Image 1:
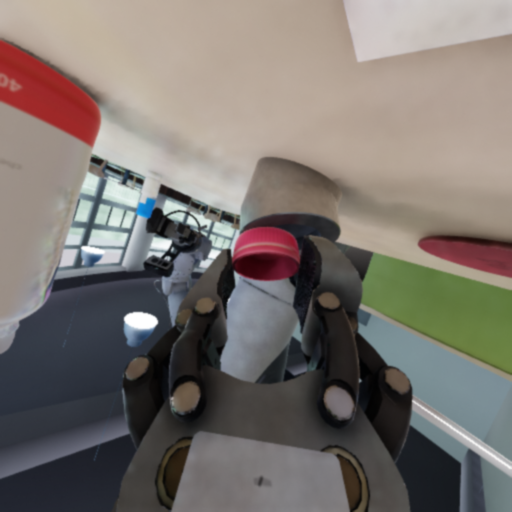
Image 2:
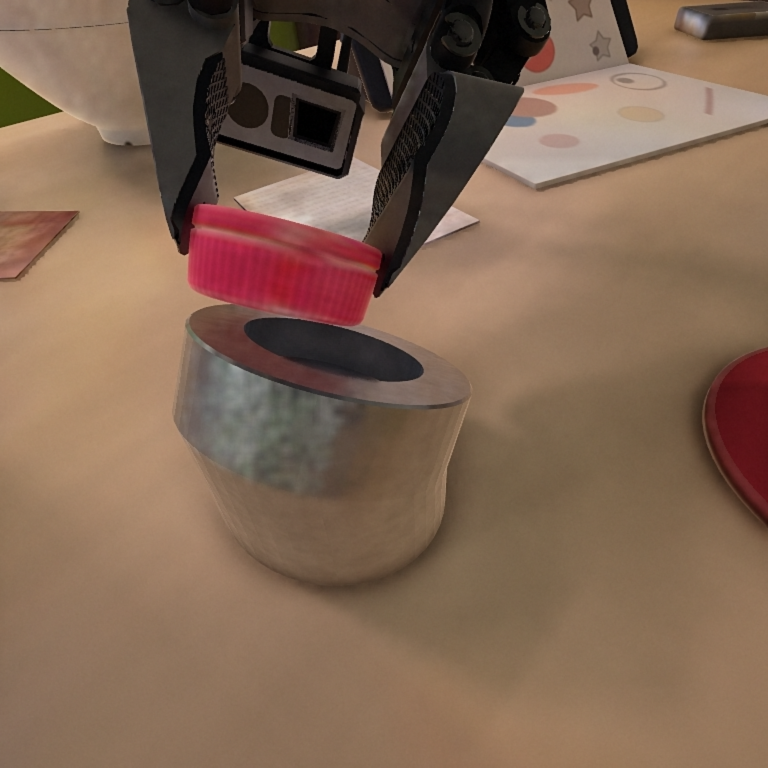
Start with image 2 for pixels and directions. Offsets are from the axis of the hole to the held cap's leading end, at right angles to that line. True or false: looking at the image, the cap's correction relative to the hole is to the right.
True
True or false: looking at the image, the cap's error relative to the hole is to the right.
False
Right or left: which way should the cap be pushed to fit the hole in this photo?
It should be pushed to the right.
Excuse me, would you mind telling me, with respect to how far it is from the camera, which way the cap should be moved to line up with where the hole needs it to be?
Nearer the camera
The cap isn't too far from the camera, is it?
Yes, it is.
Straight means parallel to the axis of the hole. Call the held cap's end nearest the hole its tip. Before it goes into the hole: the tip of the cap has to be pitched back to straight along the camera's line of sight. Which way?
Away from the lens
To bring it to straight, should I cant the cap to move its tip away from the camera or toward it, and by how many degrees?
Tip away from the camera, 8°
